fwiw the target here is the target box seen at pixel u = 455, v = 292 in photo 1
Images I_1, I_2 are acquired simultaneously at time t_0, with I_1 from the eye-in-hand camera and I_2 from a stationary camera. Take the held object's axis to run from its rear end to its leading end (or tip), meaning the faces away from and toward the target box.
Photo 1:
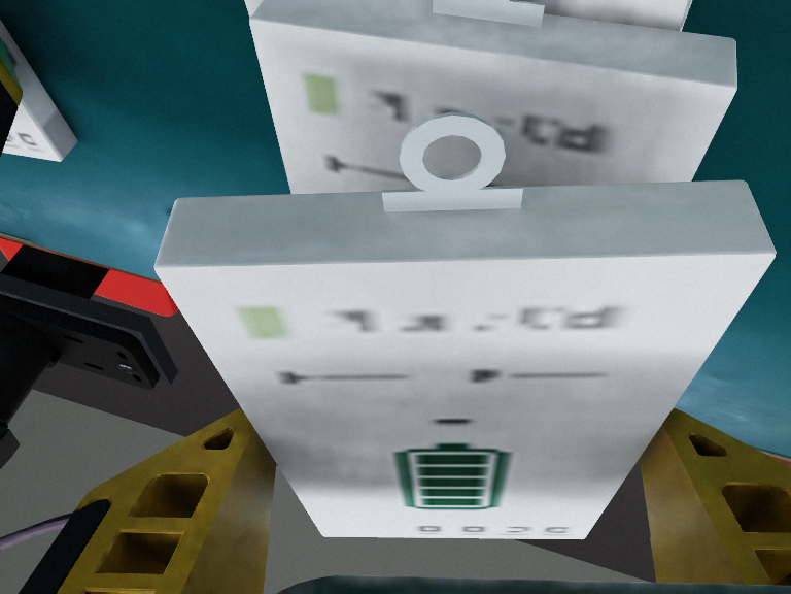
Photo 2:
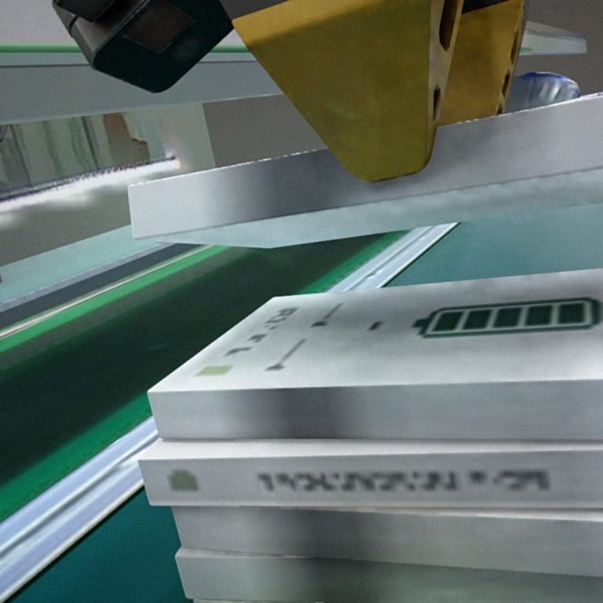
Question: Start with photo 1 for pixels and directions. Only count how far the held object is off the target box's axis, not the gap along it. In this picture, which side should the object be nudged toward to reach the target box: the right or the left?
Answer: It should be nudged toward the left.
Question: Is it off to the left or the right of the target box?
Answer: right
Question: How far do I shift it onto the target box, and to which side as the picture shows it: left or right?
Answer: 5.6 mm to the left
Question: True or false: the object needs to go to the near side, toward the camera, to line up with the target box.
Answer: True
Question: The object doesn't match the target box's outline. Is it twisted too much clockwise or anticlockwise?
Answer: anticlockwise
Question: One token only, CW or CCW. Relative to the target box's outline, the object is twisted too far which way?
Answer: CCW
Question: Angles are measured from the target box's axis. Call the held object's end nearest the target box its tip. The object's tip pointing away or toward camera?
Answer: away
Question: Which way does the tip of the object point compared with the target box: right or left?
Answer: Left
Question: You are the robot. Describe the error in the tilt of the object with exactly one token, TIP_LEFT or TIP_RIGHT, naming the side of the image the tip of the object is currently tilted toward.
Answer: TIP_LEFT
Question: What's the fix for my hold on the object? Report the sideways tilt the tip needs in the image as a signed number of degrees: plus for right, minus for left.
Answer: 14°
